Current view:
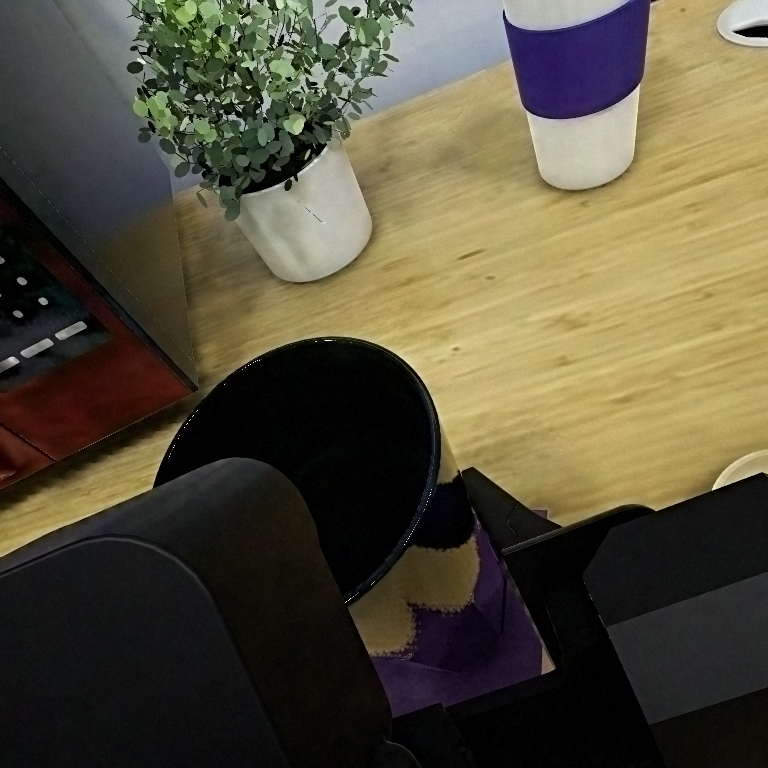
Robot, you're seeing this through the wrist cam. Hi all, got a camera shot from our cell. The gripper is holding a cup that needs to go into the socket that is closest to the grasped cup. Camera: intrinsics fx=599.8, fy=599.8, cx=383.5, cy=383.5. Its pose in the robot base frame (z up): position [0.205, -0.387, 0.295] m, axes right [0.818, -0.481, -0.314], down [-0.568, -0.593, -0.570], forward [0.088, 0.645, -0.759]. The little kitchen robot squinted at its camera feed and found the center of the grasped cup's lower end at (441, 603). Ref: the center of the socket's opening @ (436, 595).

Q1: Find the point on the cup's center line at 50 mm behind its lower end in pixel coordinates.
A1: (399, 566)

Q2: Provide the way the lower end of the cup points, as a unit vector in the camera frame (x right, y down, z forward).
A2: [0.36, 0.53, 0.77]

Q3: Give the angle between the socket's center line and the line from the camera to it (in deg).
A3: 22°

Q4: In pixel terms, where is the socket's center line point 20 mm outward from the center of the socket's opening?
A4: (423, 579)

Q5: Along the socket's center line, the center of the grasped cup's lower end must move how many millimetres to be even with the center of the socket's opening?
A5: 2.1 mm

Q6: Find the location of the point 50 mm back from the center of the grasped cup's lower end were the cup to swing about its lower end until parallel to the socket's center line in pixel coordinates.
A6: (406, 560)

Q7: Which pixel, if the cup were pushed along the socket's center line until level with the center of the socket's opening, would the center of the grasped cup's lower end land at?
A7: (442, 604)

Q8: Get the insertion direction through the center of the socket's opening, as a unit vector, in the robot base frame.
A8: [0.00, 0.00, -1.00]

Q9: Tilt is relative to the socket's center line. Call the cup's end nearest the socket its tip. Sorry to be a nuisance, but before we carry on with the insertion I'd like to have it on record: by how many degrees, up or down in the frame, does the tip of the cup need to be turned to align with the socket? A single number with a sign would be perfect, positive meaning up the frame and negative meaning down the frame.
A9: -2°

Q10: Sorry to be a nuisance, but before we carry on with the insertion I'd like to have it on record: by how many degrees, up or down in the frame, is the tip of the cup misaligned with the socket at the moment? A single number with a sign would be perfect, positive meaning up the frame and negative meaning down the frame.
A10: +2°

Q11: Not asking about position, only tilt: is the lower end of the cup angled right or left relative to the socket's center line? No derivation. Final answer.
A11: right

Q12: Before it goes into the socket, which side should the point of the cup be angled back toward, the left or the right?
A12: It should be angled back toward the left.

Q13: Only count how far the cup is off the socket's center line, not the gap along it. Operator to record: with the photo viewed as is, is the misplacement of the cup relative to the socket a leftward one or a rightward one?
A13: Rightward

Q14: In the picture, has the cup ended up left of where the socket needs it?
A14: No

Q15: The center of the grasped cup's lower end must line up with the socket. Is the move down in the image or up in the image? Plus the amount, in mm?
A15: up, 4.1 mm

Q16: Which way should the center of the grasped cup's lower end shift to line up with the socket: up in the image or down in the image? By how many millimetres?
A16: up, 4.1 mm

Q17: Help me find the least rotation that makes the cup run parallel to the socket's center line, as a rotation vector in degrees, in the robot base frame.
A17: [0, 3, 0]

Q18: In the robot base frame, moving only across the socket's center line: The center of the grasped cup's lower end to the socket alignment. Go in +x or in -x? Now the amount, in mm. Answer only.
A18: 0.0 mm

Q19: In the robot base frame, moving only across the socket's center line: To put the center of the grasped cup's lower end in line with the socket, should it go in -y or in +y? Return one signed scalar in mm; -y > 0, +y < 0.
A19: -4.8
